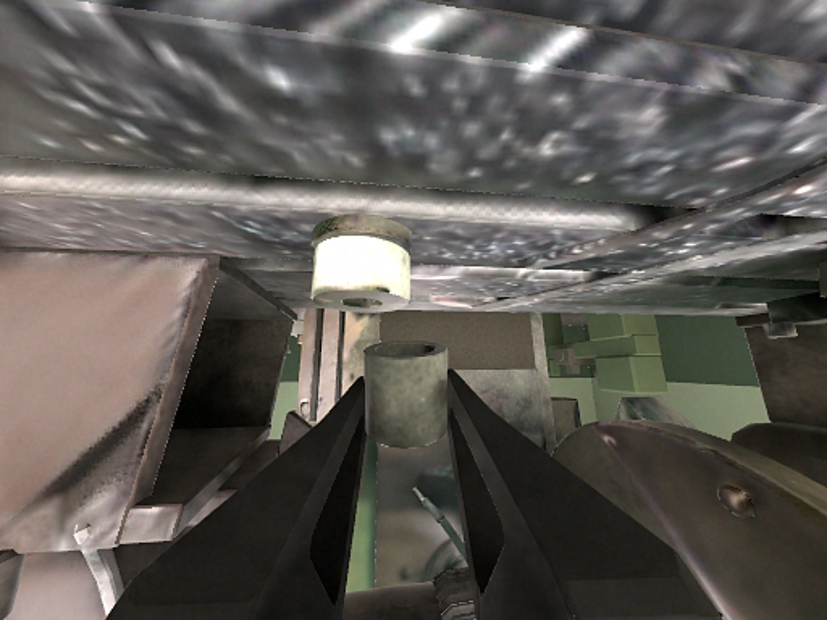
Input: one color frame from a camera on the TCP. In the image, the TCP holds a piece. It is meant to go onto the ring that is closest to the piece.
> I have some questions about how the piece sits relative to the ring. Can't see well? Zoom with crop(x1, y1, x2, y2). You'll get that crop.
crop(200, 180, 530, 510)
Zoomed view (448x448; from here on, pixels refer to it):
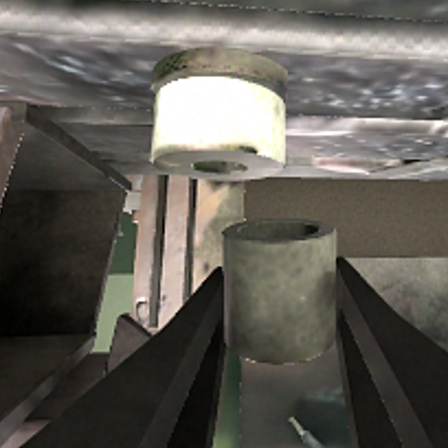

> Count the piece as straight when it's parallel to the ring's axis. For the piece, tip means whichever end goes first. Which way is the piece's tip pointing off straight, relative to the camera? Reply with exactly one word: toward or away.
toward

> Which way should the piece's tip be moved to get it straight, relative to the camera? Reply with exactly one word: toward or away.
away

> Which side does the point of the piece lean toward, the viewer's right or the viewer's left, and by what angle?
The viewer's left, 2°

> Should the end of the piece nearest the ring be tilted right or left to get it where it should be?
right
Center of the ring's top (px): (219, 167)
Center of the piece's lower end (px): (279, 228)
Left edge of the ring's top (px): (151, 166)
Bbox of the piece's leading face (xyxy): [222, 217, 336, 242]
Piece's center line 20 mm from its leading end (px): (280, 292)
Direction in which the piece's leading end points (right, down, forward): [-0.01, -1.00, -0.07]

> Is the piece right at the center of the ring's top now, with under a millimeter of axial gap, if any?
No
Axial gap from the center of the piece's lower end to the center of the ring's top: 18.7 mm
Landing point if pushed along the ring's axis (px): (279, 168)
